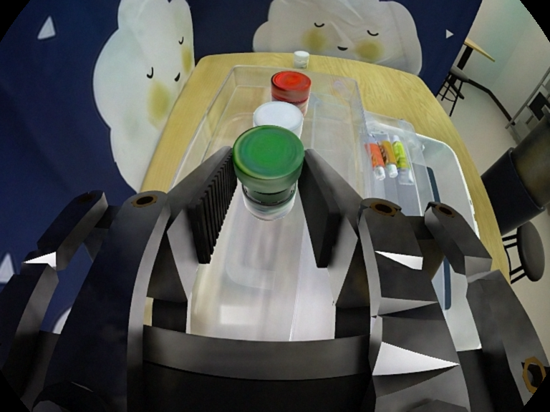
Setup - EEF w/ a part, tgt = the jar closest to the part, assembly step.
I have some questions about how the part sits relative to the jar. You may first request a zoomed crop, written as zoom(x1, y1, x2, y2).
zoom(220, 90, 340, 210)
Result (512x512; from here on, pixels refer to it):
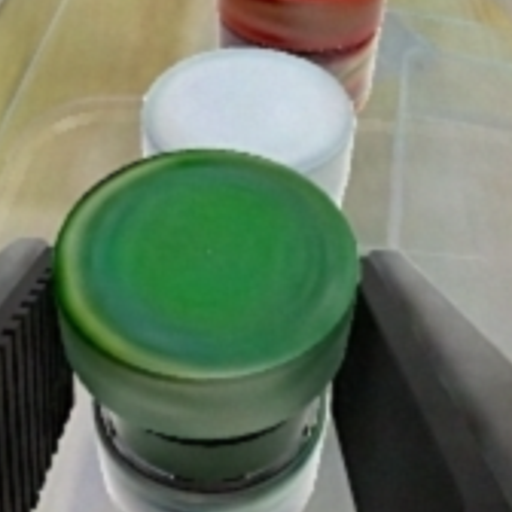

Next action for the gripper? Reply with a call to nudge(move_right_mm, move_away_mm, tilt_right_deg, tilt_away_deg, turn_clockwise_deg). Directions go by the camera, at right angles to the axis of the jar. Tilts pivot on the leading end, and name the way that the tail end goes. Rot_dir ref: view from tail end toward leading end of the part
nudge(0.5, 2.7, -1, 0, 0)
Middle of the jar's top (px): (209, 352)
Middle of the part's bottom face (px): (205, 315)
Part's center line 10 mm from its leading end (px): (206, 260)
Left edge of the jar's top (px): (100, 353)
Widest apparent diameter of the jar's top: 218 px
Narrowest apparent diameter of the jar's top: 175 px
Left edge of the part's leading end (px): (61, 317)
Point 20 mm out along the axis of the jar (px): (209, 248)
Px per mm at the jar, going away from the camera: 6.3
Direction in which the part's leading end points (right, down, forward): [-0.03, 0.44, 0.90]
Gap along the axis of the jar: 11.1 mm
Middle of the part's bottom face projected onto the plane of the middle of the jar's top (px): (205, 369)
